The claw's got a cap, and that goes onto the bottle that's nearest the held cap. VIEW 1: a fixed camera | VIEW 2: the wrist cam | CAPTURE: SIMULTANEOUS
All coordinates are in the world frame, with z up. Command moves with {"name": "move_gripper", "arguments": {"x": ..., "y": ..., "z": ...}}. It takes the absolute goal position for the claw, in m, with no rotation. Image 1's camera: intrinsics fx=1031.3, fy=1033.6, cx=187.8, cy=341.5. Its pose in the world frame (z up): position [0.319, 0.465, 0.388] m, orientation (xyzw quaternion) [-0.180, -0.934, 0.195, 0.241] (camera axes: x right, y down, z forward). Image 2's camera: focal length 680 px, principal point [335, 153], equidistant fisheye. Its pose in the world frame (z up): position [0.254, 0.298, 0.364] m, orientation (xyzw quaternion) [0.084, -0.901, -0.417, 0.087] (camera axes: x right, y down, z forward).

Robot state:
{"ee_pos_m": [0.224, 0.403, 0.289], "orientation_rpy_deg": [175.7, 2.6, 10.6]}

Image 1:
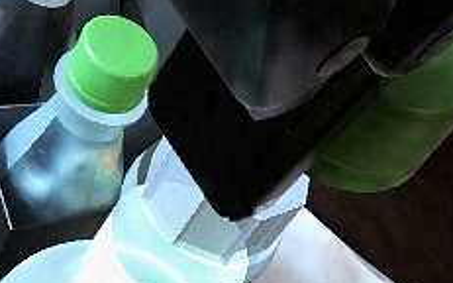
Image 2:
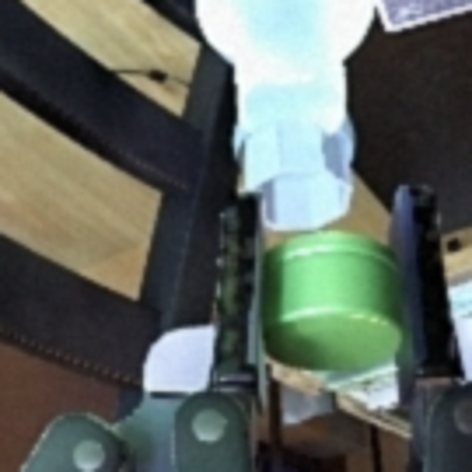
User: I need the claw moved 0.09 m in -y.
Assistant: {"name": "move_gripper", "arguments": {"x": 0.224, "y": 0.313, "z": 0.289}}
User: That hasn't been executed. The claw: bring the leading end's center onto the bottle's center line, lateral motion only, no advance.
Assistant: {"name": "move_gripper", "arguments": {"x": 0.230, "y": 0.399, "z": 0.289}}
